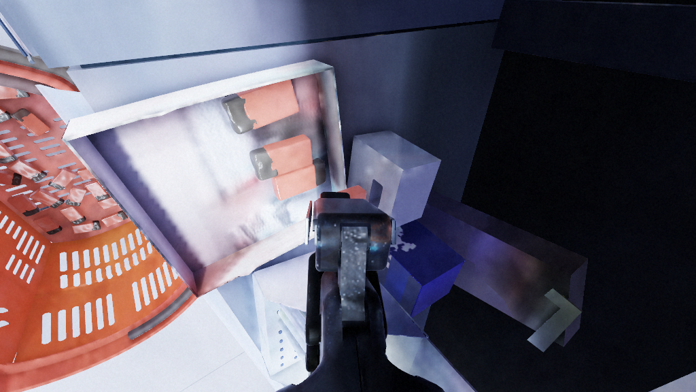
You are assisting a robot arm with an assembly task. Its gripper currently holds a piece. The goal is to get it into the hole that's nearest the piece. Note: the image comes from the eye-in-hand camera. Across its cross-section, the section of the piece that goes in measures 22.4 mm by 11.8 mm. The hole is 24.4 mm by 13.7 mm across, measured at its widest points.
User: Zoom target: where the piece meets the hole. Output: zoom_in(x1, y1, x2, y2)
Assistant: zoom_in(320, 130, 420, 230)
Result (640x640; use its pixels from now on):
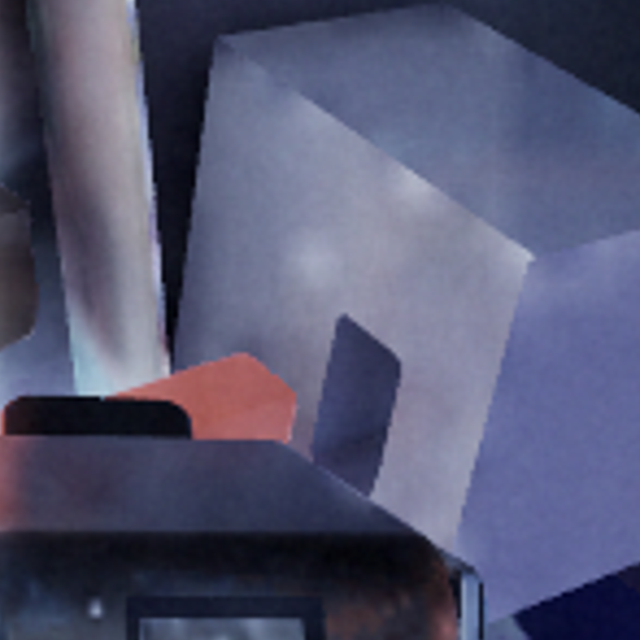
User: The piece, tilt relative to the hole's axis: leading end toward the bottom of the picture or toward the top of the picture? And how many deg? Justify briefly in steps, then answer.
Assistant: Leading end at (263, 438)
10 mm back along its center line: (202, 460)
If it were straight, that would be at (199, 458)
The difference has a component of 3.5 px toward the bottom of the picture
At about 7.91 px/mm, that's 3.5 / 7.91 = 0.4 mm
Its back end leans asin(0.4 / 10) = 2° that way, so its leading end points toward the top of the picture
Answer: Up, 2 degrees
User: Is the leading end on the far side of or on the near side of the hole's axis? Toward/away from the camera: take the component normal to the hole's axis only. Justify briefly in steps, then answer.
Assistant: Leading end at (263, 438), hole at (354, 412)
Gap along the axis ≈ 12.4 mm
Pushed straight in, it lands at (338, 416)
Its miss has a component of 16.3 px to the far side
Scale that way ≈ 4.43 px/mm
Offset = 16.3 / 4.43 = 3.7 mm
Answer: Far side
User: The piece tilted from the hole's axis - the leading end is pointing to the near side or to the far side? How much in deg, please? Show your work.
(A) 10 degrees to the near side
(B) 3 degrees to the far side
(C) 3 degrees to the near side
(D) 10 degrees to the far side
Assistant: Leading end at (263, 438)
10 mm back along its center line: (202, 460)
If it were straight, that would be at (199, 458)
The difference has a component of 1.9 px to the near side
At about 4.02 px/mm, that's 1.9 / 4.02 = 0.5 mm
Its back end leans asin(0.5 / 10) = 3° that way, so its leading end points to the far side
Answer: B
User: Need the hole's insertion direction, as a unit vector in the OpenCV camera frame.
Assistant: [0.83, -0.24, 0.50]
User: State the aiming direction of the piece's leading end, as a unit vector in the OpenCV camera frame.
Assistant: [0.79, -0.27, 0.54]
